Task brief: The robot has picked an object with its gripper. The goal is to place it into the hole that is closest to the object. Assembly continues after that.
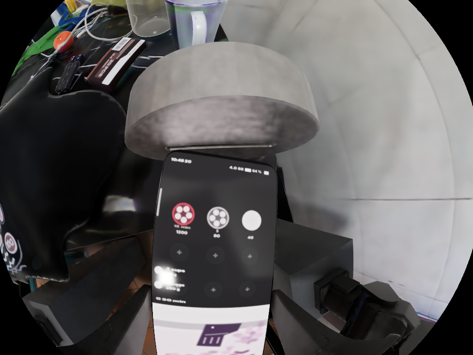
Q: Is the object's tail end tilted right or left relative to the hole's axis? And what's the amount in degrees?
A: Left, 9°
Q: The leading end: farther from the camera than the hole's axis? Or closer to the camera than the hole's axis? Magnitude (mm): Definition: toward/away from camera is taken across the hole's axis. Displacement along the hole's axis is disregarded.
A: Can't tell exactly from this view: probably between 5 mm closer and 6 mm farther. A closer look or another angle would help.
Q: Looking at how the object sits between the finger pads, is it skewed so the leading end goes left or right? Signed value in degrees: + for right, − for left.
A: 0
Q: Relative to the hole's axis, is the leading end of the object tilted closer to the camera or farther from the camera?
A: Farther
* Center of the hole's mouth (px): [223, 146]
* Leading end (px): [223, 156]
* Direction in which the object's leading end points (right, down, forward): [0.06, -0.95, 0.29]
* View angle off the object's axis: 66°
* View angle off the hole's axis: 75°
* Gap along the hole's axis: 7 mm
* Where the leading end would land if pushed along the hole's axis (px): [223, 146]
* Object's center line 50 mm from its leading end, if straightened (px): [230, 235]
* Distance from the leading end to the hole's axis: 0 mm
